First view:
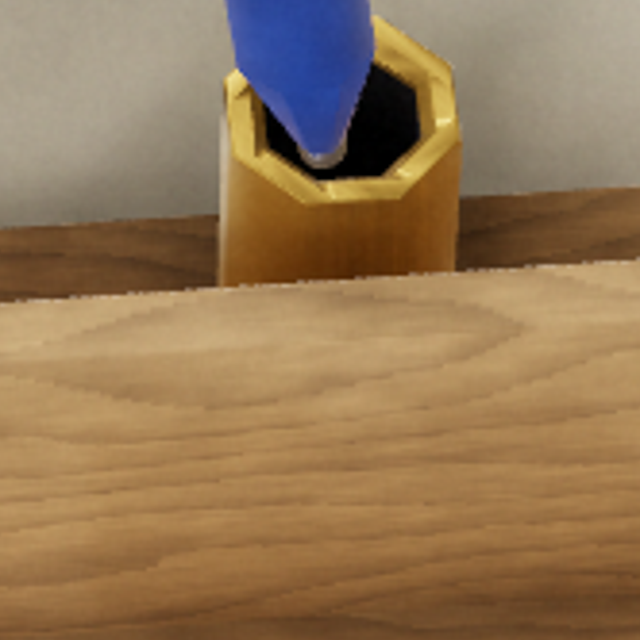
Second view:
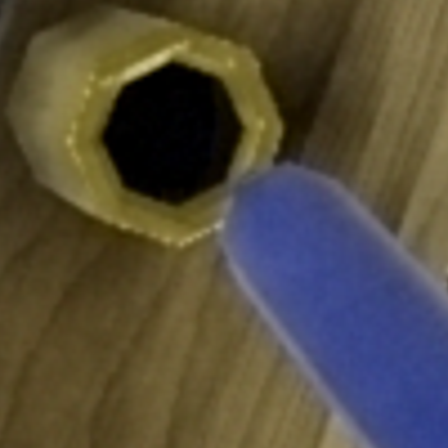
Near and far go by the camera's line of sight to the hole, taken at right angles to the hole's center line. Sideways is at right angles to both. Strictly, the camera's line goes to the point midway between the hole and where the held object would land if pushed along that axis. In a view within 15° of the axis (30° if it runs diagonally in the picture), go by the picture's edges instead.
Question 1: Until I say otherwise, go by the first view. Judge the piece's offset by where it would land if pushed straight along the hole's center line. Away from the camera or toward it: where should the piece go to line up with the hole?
Away from it
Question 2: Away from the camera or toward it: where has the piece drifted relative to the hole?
Toward it
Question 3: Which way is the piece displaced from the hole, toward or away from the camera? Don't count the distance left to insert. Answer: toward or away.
toward
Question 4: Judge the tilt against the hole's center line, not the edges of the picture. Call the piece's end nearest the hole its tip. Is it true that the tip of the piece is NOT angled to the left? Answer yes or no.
yes
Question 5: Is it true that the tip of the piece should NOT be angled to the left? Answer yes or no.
no
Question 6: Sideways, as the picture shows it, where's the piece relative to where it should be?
Too far left
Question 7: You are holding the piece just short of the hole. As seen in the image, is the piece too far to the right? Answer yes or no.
No
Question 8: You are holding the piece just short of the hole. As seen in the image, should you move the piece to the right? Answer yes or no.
Yes
